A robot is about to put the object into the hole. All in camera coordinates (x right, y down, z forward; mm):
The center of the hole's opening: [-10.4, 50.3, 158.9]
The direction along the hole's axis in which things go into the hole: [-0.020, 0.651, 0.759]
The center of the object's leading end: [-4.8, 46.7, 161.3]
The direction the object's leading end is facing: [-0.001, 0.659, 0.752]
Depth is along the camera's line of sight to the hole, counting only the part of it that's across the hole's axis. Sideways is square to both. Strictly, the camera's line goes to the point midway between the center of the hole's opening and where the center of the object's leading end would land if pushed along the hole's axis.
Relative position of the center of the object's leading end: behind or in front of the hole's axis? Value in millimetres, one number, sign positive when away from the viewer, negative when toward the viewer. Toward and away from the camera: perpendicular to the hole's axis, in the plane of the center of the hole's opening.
3.9
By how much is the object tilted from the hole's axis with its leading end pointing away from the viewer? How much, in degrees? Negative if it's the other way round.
-1
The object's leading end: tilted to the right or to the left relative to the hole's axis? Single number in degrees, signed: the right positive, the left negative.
1
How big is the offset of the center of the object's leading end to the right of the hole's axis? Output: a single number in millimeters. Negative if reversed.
5.8
